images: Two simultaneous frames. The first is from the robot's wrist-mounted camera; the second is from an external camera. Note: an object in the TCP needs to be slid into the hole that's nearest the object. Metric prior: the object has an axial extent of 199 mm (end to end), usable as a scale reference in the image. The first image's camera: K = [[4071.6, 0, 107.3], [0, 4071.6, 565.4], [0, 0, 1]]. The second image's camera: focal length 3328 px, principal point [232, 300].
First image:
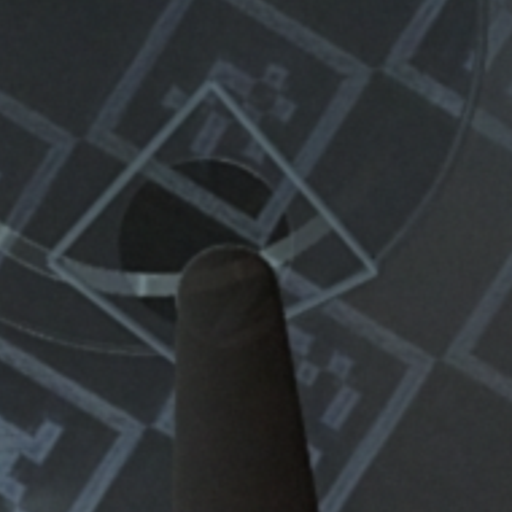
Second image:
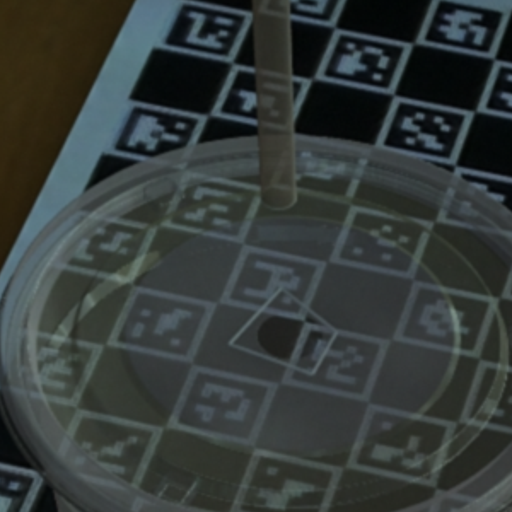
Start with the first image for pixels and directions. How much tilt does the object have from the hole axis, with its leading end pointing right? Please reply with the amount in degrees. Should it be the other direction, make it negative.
1
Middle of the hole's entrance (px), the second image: [282, 329]
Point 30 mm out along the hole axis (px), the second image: [289, 201]
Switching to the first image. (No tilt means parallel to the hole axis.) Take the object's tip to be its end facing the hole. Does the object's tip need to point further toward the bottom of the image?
No
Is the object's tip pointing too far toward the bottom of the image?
Yes
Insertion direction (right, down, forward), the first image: [0.01, -0.26, 0.97]
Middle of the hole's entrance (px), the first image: [222, 230]
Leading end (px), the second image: [278, 197]
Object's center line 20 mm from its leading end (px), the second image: [275, 108]
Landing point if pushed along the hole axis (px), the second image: [271, 332]
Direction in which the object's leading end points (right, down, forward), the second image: [0.04, 0.68, 0.73]
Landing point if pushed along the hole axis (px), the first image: [218, 200]
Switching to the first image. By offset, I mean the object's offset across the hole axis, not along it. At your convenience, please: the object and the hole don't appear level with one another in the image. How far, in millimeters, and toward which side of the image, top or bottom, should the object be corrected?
Toward the bottom, 1.9 mm
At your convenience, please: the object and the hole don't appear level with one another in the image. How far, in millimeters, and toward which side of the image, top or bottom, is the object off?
Toward the top, 1.9 mm
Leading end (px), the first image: [228, 296]
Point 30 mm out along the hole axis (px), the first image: [232, 324]
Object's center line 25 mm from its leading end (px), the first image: [233, 358]
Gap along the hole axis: 31.6 mm
